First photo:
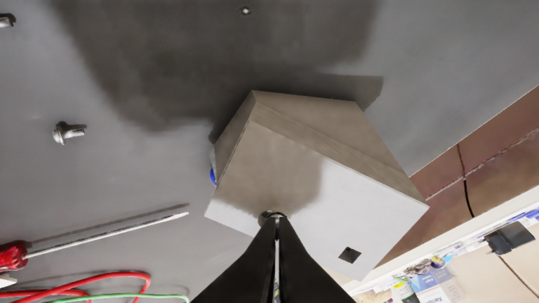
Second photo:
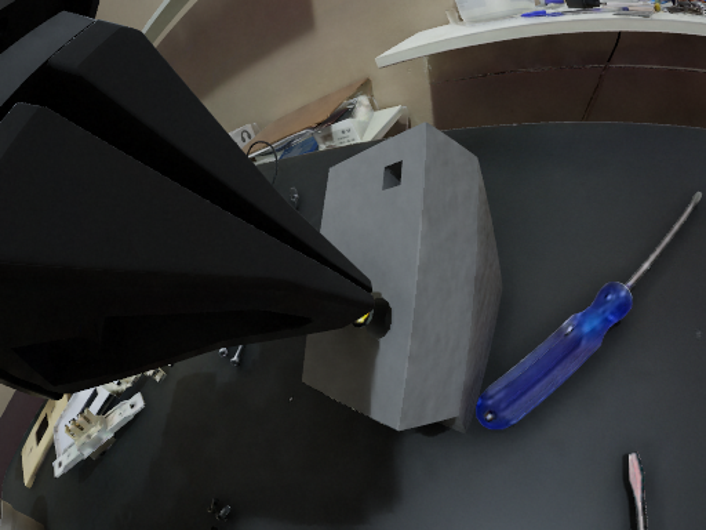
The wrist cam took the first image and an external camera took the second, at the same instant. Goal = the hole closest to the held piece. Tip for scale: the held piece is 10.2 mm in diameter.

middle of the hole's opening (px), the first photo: (270, 220)
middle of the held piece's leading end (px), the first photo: (277, 219)
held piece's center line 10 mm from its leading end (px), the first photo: (276, 235)
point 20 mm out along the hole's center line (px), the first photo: (266, 255)
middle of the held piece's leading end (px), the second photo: (364, 309)
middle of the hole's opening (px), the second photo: (377, 318)
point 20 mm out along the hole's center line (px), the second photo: (311, 311)
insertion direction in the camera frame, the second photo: [0.80, 0.17, 0.57]
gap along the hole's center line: 0.2 cm
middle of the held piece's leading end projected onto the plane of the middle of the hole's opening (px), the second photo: (370, 310)
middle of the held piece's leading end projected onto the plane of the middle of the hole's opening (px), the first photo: (277, 217)

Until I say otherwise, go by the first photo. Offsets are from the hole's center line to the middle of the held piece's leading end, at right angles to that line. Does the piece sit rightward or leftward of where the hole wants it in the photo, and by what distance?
Rightward, 3 mm

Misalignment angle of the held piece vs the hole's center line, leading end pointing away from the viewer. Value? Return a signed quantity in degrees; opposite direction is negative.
+1

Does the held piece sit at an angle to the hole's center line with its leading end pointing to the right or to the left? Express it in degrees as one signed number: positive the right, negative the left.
0

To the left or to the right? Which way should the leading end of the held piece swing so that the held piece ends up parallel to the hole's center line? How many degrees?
0°

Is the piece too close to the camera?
Yes.
